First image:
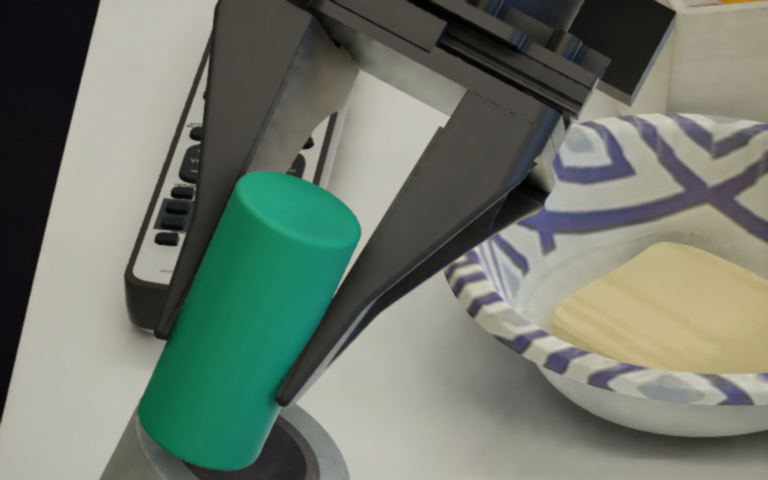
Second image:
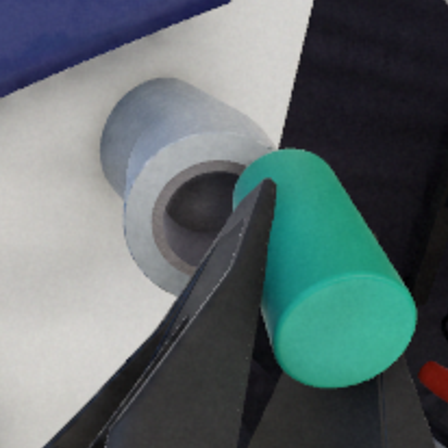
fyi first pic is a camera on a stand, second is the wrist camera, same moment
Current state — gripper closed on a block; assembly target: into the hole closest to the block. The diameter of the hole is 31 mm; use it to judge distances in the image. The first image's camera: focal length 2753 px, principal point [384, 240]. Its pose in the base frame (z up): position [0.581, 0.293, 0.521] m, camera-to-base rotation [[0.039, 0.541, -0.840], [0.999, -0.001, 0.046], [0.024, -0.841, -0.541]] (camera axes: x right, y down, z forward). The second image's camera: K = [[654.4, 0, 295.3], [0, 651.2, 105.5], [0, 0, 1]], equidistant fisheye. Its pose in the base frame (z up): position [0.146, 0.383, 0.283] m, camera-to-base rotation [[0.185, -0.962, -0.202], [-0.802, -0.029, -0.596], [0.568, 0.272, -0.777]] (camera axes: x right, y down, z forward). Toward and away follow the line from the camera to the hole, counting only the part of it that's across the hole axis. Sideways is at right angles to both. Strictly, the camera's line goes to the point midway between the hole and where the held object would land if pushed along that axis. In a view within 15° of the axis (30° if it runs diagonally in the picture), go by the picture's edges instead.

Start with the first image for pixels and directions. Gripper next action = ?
Tilt the block's rear end 3° right and 7° to the near side, pivoting on its leading end. Move the block 1.14 cm right and 1.72 cm to the far side. Then slide it straight in.
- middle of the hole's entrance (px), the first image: [245, 450]
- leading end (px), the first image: [197, 432]
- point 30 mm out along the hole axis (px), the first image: [296, 355]
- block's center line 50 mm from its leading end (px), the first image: [280, 248]
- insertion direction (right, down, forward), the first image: [-0.41, 0.75, 0.52]
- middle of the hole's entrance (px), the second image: [216, 222]
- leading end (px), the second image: [285, 196]
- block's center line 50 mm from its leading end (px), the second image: [335, 302]
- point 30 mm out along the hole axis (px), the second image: [230, 265]
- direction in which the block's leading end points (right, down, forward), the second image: [-0.22, -0.32, 0.92]
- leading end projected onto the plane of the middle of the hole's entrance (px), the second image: [277, 184]
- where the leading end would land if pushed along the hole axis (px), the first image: [179, 466]
